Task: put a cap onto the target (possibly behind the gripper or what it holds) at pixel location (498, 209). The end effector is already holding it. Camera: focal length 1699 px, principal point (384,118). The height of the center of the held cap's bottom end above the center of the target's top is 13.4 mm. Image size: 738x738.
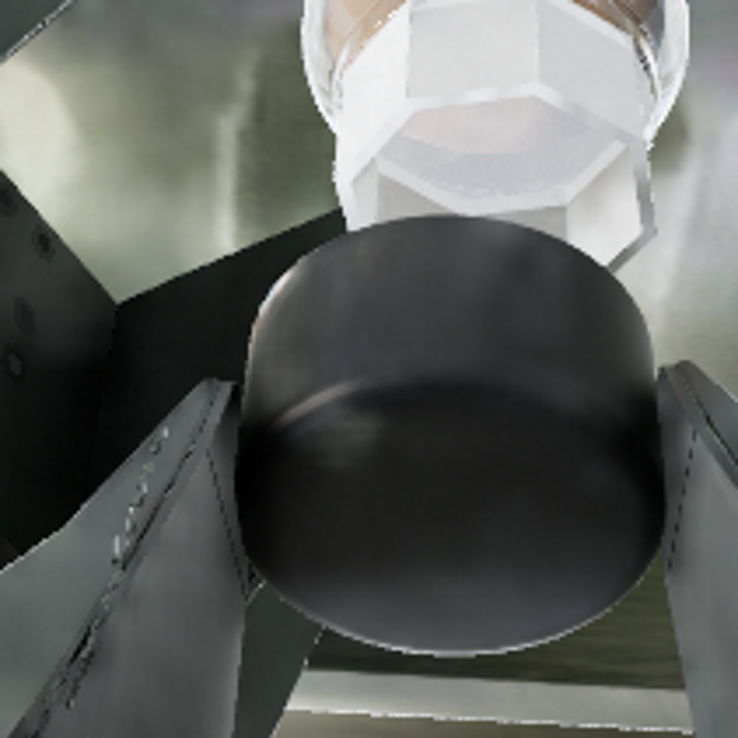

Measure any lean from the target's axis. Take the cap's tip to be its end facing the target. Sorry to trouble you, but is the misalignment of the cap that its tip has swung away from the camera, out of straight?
Yes
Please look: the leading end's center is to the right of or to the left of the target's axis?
left
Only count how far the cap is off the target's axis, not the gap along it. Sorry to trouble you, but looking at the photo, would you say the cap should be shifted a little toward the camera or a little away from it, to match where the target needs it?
toward
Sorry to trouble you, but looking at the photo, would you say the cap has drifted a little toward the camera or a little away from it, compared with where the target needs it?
away
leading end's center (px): (450,363)
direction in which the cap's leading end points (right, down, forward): [0.05, -0.61, 0.79]
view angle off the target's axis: 44°
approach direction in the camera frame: [0.04, -0.65, 0.76]
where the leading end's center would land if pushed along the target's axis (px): (452,258)
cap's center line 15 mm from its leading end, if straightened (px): (448,498)
